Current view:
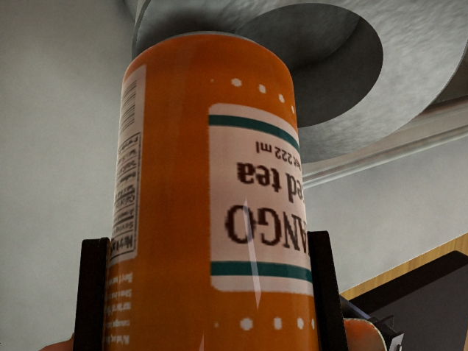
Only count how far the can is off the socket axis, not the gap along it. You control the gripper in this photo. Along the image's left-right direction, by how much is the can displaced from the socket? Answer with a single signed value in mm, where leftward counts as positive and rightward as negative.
+31 mm

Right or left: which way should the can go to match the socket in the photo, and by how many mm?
Right, 31 mm

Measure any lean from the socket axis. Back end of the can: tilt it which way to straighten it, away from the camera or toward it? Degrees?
Toward the camera, 11.4°

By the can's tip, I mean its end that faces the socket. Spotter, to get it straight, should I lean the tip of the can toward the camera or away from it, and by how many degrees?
Away from the camera, 11.4°

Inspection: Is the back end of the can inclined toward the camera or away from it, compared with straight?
The back end is inclined 11.4° away from the camera.

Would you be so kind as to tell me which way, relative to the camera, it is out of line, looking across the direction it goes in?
Toward the camera

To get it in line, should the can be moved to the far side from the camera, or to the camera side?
To the far side from the camera, 9 mm.

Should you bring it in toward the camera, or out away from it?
Out away from it
